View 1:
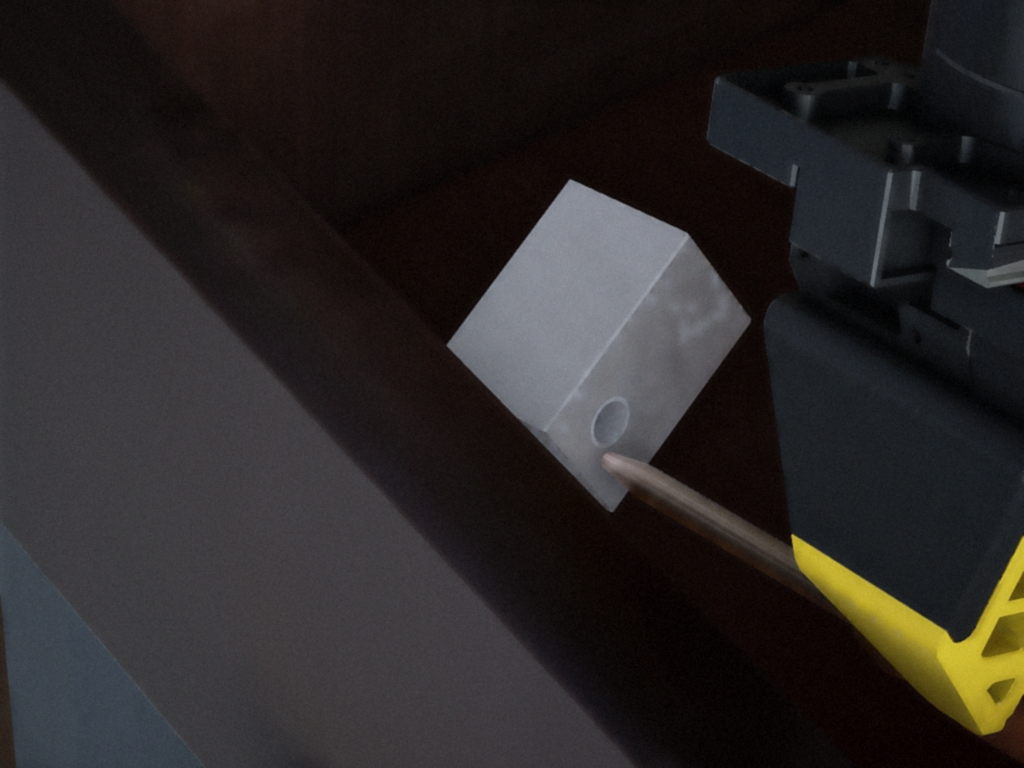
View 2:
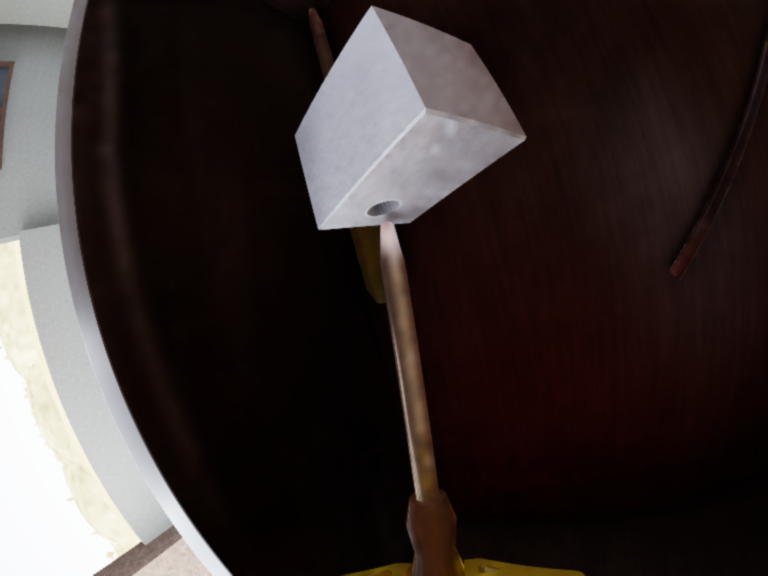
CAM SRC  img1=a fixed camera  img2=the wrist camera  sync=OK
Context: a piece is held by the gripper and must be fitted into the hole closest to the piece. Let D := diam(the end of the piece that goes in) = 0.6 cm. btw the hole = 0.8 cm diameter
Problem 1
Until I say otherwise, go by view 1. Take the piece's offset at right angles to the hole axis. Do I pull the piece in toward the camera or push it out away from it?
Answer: Pull it in toward the camera, 2 mm.
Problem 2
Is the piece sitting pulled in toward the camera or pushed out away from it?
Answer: Pushed out away from the camera, 2 mm.
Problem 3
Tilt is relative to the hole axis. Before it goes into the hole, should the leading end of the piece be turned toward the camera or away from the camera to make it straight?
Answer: toward
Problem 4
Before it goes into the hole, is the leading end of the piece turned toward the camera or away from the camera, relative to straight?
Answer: away
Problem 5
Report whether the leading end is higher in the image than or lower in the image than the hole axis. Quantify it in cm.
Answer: Lower, 0.6 cm
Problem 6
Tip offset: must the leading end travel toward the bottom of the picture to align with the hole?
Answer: No
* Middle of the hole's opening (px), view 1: (610, 422)
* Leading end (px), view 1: (608, 460)
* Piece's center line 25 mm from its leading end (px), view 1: (697, 512)
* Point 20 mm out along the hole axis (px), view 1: (693, 464)
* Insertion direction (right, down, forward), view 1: [-0.69, -0.35, 0.63]
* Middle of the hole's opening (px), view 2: (383, 208)
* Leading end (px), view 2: (386, 223)
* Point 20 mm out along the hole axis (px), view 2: (409, 288)
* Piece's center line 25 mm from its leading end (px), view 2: (401, 321)
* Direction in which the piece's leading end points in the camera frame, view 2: [-0.15, -0.98, 0.15]
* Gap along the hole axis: 0.2 cm
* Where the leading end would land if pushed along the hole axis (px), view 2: (384, 217)
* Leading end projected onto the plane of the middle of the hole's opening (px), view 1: (601, 456)
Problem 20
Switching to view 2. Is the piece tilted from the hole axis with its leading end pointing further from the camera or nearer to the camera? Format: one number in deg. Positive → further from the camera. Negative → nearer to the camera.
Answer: 1
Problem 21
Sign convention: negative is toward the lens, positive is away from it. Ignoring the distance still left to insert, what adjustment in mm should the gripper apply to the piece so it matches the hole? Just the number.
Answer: -6
